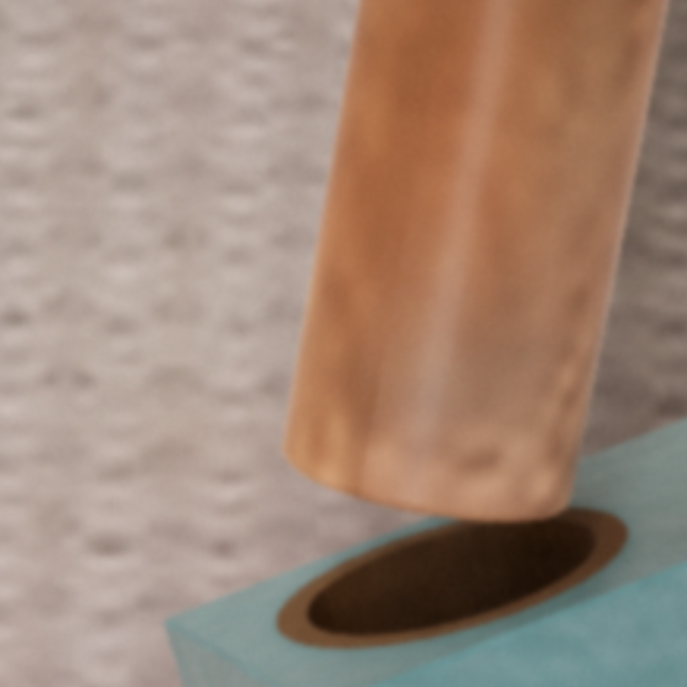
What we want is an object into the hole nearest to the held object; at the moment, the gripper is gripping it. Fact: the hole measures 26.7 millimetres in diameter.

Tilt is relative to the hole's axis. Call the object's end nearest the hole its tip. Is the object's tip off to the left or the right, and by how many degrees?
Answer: The left, 25°

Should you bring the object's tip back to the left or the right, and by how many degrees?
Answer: The right, 25°

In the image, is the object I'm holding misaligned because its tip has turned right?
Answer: No
